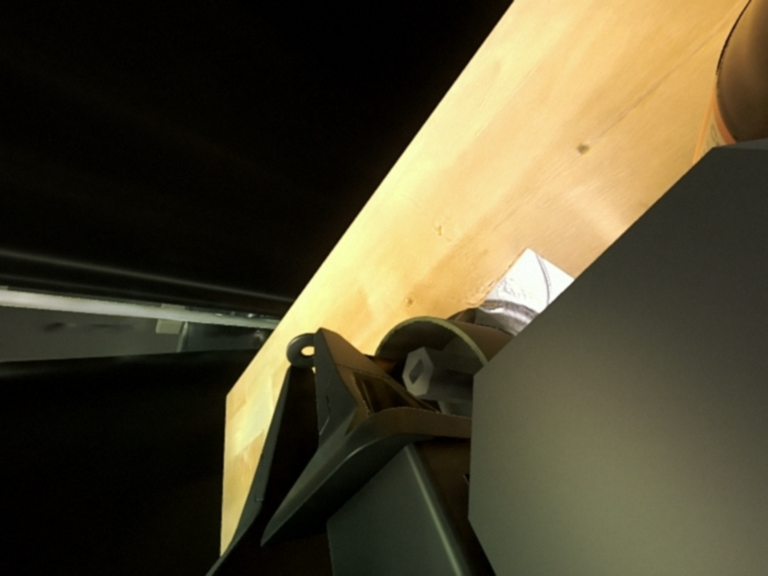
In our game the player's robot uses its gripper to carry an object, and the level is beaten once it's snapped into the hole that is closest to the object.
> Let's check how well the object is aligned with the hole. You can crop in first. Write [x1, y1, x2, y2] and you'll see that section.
[340, 330, 440, 430]
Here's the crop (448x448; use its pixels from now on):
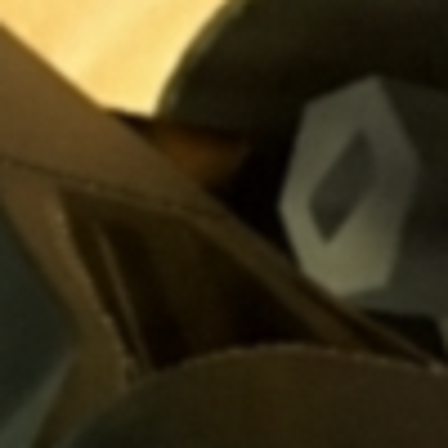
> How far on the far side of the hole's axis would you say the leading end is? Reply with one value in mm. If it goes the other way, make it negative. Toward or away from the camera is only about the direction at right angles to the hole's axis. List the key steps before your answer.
Leading end at (239, 164), hole at (343, 186)
Gap along the axis ≈ 13.2 mm
Pushed straight in, it lands at (328, 180)
Its miss has a component of 14.8 px to the far side
Scale that way ≈ 4.83 px/mm
Offset = 14.8 / 4.83 = 3.1 mm
So: 3.1
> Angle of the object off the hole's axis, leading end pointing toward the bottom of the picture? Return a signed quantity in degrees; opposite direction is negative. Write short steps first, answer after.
Leading end at (239, 164)
10 mm back along its center line: (166, 151)
If it were straight, that would be at (166, 150)
The difference has a component of 0.4 px toward the bottom of the picture
At about 9.05 px/mm, that's 0.4 / 9.05 = 0.0 mm
Its rear end leans asin(0.0 / 10) = 0° that way
So: 0
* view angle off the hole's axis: 54°
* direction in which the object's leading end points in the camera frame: [0.85, 0.29, 0.43]
